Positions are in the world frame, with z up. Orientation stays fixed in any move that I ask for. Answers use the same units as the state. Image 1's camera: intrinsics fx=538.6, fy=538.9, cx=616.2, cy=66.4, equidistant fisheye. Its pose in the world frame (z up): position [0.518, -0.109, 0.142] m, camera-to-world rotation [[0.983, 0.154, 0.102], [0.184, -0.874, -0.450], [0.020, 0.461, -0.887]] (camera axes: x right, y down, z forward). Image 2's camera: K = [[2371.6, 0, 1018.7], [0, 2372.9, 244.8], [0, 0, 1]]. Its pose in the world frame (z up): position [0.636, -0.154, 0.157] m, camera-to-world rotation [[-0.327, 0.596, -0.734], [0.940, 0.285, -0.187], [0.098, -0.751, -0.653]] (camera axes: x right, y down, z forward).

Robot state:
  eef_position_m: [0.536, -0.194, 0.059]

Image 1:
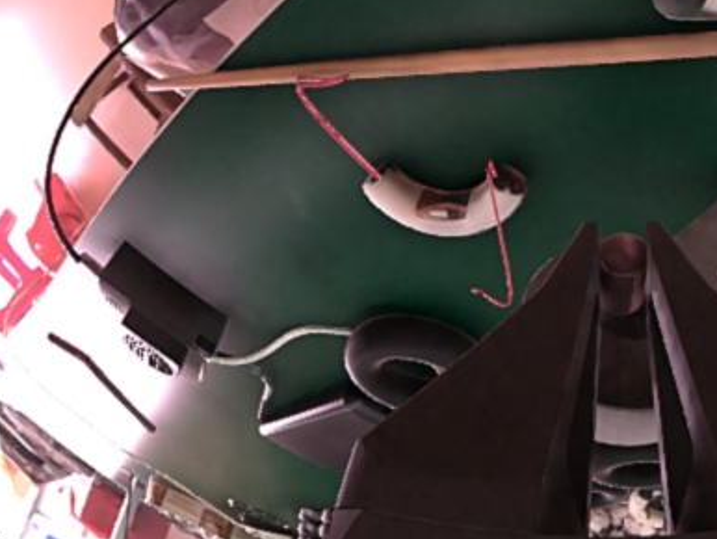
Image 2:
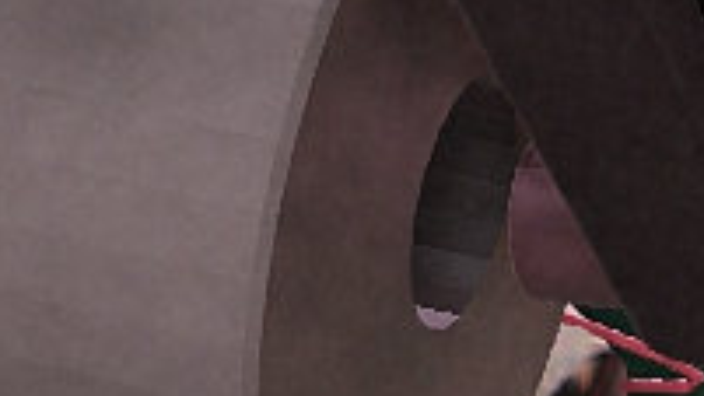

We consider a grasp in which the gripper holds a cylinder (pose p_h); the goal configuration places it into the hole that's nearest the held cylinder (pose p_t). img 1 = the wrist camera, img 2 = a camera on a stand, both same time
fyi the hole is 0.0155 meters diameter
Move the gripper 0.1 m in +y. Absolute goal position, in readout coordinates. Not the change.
[0.536, -0.094, 0.059]
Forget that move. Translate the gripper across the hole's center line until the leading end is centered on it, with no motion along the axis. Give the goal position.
[0.539, -0.194, 0.061]
